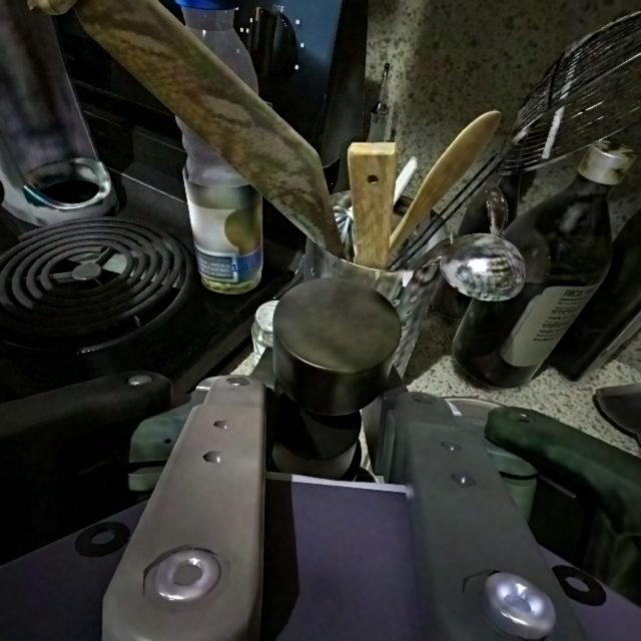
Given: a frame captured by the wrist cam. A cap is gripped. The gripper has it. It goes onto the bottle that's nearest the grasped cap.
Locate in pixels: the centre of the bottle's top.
(317, 416)
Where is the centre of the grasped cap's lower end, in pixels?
(330, 367)
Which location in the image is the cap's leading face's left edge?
(275, 359)
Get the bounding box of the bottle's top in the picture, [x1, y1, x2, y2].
[272, 379, 361, 458]
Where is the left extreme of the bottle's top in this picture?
(272, 408)
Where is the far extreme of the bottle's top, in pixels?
(322, 379)
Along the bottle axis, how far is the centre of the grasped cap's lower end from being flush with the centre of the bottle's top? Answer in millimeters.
11.1 mm
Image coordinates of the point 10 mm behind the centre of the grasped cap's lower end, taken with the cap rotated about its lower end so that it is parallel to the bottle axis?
(334, 343)
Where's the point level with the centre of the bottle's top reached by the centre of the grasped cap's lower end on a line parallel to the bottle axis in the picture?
(326, 391)
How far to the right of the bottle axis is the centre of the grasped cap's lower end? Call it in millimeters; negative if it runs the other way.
+1.5
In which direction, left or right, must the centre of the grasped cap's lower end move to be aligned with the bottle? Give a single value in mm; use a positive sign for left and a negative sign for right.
+1.5
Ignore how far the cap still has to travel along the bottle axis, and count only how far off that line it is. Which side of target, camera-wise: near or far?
Far.
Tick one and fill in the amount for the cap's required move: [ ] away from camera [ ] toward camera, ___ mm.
Toward camera, 8.4 mm
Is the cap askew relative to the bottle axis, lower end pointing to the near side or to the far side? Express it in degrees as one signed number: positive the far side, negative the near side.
+1.2
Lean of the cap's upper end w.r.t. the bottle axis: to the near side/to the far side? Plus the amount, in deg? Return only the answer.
1.2° to the near side
